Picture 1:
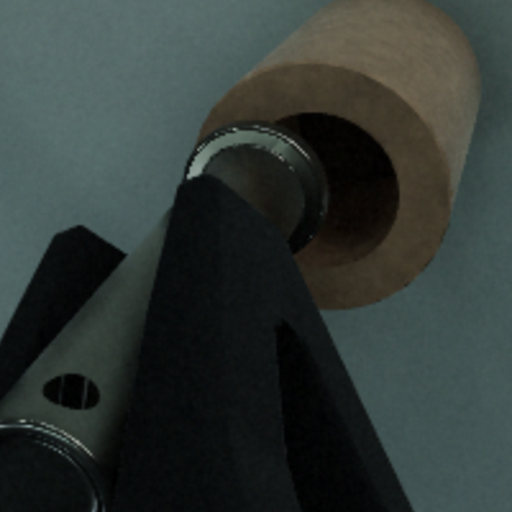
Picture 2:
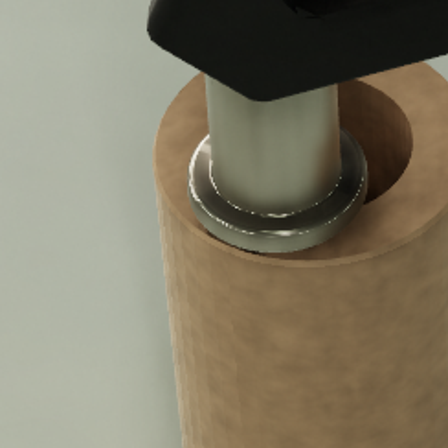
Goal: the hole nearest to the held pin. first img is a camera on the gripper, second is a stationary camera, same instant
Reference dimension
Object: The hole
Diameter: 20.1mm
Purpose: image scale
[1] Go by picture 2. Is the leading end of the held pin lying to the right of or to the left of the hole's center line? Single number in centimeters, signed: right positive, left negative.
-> -0.39

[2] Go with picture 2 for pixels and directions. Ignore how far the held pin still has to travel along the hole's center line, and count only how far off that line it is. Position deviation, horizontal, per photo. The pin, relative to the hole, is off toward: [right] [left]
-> Left

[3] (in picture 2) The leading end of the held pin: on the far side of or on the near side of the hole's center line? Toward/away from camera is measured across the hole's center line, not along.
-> near side

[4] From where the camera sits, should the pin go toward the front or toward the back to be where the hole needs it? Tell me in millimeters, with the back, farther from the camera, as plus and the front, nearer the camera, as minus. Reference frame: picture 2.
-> +6.3 mm

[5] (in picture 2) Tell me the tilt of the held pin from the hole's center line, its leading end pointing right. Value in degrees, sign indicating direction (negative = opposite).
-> -0.6
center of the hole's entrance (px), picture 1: (317, 191)
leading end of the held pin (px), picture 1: (258, 187)
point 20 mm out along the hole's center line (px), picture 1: (276, 258)
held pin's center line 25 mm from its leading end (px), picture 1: (194, 274)
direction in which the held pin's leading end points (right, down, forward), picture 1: [0.21, -0.37, 0.90]
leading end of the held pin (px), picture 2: (277, 189)
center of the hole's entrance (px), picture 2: (313, 144)
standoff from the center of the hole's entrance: 0.03 cm
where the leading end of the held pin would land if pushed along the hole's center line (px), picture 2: (278, 192)
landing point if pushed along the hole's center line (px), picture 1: (258, 186)
